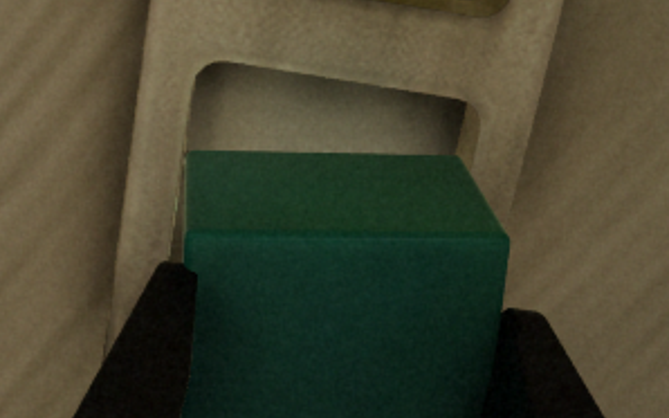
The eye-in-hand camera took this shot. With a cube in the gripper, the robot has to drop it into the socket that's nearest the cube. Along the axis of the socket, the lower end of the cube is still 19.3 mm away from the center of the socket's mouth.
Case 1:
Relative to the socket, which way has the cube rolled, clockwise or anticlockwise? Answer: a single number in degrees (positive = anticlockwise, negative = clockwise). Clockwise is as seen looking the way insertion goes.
+7
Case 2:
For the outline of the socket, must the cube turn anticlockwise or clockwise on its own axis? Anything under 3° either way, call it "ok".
Clockwise
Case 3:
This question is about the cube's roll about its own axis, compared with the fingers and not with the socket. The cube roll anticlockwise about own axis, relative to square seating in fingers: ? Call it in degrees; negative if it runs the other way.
+8
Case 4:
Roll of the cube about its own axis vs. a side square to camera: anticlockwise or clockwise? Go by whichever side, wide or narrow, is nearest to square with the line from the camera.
Clockwise
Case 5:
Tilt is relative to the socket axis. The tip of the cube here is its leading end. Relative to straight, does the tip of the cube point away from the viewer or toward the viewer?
toward
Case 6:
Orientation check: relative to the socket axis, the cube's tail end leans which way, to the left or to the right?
Right
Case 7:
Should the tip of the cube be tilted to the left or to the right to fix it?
The tip should be tilted to the right.
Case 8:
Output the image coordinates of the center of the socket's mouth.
[317, 213]
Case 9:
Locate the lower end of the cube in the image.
[317, 269]
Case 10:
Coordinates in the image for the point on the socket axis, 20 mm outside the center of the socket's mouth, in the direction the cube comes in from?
[322, 272]
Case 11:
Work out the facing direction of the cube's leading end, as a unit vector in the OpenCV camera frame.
[-0.09, -0.36, 0.93]
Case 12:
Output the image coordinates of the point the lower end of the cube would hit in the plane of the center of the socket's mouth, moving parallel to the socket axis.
[312, 213]
